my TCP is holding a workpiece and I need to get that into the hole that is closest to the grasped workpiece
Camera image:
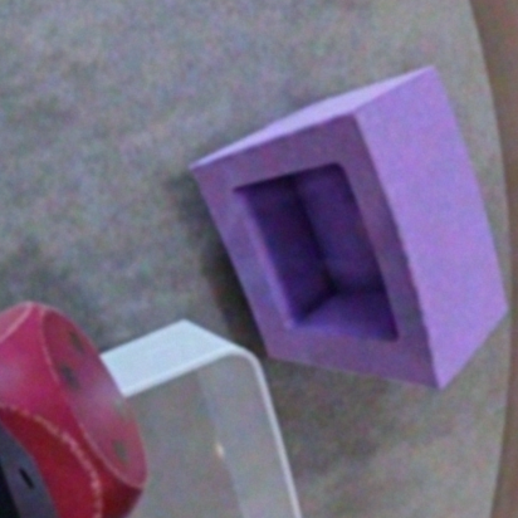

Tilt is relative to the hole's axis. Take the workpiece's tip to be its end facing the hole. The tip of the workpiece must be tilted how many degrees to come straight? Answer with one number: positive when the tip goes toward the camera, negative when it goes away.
-28°
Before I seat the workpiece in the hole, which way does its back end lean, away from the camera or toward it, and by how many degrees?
Away from the camera, by 28 degrees.
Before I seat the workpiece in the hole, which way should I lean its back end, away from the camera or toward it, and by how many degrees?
Toward the camera, by 28 degrees.
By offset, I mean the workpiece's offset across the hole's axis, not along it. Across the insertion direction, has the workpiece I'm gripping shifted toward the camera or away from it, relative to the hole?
It has shifted toward the camera.
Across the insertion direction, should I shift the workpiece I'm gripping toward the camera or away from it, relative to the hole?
I should shift it away from the camera.
